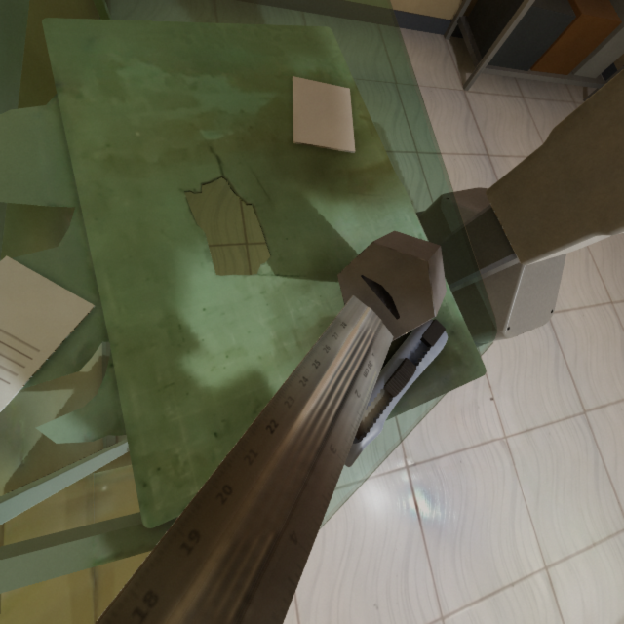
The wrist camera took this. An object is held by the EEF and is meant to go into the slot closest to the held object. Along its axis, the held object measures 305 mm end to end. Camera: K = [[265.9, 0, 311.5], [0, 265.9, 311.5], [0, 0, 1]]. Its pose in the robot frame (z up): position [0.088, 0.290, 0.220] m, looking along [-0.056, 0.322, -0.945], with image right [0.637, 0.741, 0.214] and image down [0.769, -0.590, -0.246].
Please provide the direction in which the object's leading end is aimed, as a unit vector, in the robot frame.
[-0.12, 0.85, -0.52]
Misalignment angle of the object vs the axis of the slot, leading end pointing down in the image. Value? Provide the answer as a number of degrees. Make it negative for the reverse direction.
-4
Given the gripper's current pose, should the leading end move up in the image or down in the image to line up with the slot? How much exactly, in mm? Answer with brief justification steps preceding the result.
Leading end at [374, 315], slot at [382, 294]
Gap along the axis ≈ 27.6 mm
Pushed straight in, it lands at [389, 298]
Its miss has a component of 2.3 px down in the image
Scale that way ≈ 1.5 px/mm
Offset = 2.3 / 1.5 = 1.5 mm
Answer: up, 1.5 mm
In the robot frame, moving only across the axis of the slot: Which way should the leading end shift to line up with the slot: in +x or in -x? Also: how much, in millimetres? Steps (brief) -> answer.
Move right ≈ -4.6 mm, along [0.75, 0.35, 0.57]
Move down in the image ≈ -1.5 mm, along [0.67, -0.39, -0.64]
x: -4.6 × 0.75 + -1.5 × 0.67 = -4.5 mm
Answer: -x, 4.5 mm
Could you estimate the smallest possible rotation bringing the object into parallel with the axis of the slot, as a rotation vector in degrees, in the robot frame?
[0, -3, -6]
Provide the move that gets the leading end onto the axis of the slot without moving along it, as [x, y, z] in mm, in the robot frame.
[-4.4, -1.0, -1.6]
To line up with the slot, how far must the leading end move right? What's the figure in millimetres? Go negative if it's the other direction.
-4.6
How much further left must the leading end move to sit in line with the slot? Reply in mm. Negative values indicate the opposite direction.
4.6
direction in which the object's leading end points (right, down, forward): [0.44, -0.46, 0.77]
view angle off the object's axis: 32°
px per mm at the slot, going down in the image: 1.5
